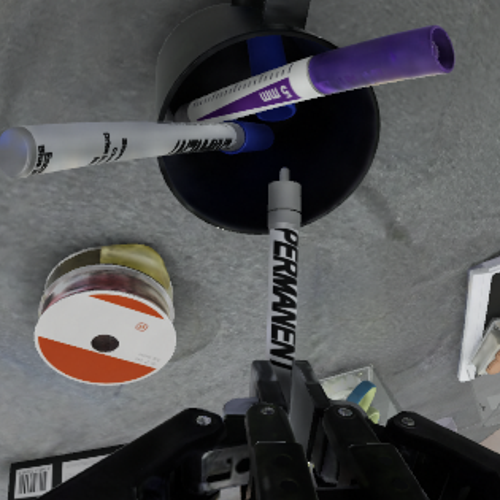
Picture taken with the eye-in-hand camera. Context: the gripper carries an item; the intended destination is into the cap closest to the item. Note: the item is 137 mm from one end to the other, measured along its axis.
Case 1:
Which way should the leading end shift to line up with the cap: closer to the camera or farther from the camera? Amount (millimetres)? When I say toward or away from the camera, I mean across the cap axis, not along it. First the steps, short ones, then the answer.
Leading end at (284, 167), cap at (276, 112)
Gap along the axis ≈ 26.1 mm
Pushed straight in, it lands at (276, 111)
Its miss has a component of 1.6 px closer to the camera
Scale that way ≈ 1.06 px/mm
Offset = 1.6 / 1.06 = 1.5 mm
So: 1.5 mm farther
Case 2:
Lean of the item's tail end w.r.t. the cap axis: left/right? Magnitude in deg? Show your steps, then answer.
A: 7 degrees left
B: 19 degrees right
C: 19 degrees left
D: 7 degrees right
Leading end at (284, 167)
50 mm back along its center line: (282, 290)
If it were straight, that would be at (299, 290)
The difference has a component of 16.3 px left
At about 2.6 px/mm, that's 16.3 / 2.6 = 6.3 mm
Its tail end leans asin(6.3 / 50) = 7° that way, so its leading end points right
So: A
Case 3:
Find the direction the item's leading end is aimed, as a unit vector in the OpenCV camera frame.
[0.04, -1.00, -0.03]
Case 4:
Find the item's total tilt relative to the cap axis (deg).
7
